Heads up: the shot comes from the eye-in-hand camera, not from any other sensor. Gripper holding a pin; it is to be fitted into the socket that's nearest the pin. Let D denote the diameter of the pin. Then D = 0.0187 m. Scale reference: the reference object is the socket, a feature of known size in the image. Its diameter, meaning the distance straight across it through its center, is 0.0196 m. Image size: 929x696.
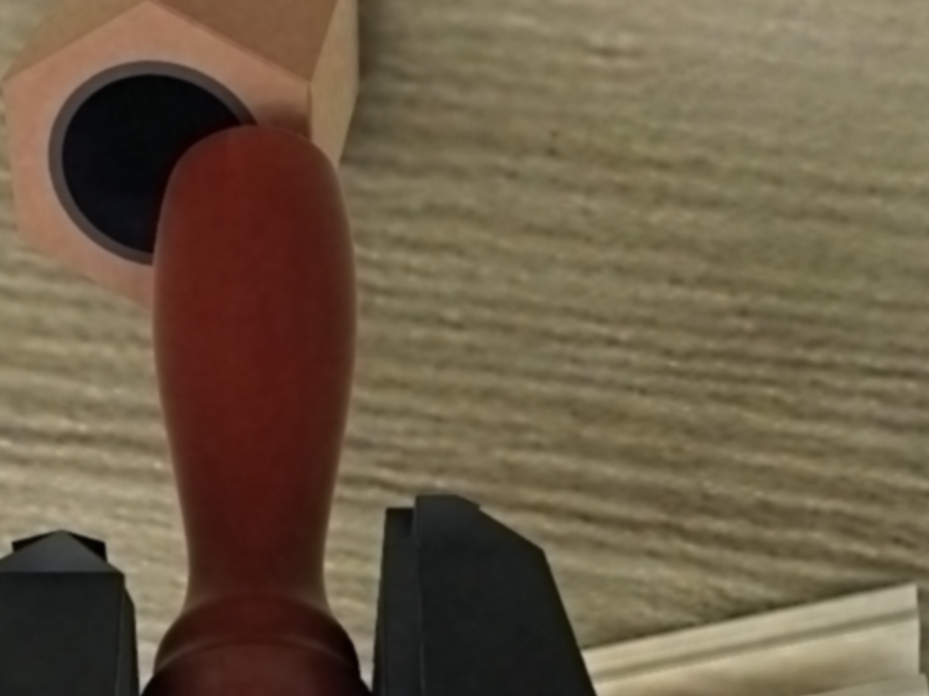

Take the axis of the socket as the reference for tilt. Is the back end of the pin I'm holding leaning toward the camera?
No.
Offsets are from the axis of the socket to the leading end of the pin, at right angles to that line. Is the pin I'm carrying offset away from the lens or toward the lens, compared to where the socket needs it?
It's offset toward the lens.
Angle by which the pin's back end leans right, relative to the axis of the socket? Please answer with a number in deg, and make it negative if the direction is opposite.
+13
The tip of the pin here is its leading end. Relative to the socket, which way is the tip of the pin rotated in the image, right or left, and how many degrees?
Left, 13 degrees
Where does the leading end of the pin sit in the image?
(254, 190)
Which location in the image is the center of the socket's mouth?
(158, 166)
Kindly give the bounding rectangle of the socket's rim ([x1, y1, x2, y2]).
[62, 74, 255, 254]
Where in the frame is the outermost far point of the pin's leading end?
(223, 253)
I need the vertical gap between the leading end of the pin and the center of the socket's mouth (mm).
3.8
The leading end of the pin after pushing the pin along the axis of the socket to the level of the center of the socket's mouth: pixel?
(259, 174)
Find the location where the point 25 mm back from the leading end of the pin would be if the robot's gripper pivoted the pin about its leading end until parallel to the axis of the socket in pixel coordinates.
(210, 314)
